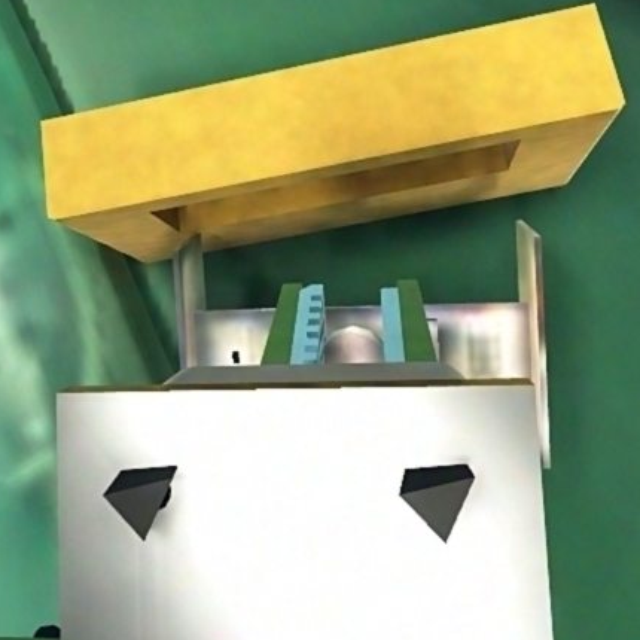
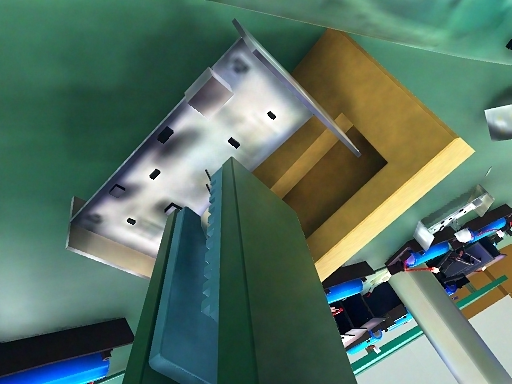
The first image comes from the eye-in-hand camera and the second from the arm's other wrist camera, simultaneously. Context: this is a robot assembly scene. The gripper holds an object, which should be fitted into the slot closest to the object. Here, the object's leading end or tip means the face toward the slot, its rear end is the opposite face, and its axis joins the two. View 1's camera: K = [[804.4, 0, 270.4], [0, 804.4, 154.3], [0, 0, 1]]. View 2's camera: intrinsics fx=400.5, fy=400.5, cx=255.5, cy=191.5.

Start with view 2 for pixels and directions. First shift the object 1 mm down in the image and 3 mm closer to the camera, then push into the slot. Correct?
Not yet. Tilt the object's rear end 20.1° down in the image and 9.1° closer to the camera, pivoting on its leading end. Then make that move, and slide it straight in.
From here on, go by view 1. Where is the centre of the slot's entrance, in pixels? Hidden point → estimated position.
(335, 190)
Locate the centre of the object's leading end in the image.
(352, 234)
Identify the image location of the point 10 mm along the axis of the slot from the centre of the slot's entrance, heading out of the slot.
(344, 239)
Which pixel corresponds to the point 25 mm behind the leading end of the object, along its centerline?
(359, 356)
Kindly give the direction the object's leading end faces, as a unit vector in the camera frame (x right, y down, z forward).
[-0.06, -1.00, -0.06]
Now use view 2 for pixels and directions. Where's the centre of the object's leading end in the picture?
(260, 209)
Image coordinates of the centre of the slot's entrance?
(285, 215)
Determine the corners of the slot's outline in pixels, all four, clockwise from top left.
(341, 112), (388, 162), (235, 305), (209, 254)
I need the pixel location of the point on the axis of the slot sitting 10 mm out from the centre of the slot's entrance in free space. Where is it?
(266, 213)
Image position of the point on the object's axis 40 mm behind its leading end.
(158, 144)
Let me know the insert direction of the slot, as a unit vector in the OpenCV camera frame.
[0.62, 0.10, 0.77]
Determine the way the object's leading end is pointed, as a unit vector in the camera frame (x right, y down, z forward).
[0.66, 0.44, 0.61]
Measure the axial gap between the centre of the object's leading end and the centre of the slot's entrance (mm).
9 mm
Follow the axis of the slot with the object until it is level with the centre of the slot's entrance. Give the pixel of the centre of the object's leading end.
(277, 211)
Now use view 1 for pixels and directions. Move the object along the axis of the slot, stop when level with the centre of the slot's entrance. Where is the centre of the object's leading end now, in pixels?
(344, 192)
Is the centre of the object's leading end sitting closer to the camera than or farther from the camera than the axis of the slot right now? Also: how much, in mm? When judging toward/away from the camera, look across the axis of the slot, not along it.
Farther, 3 mm
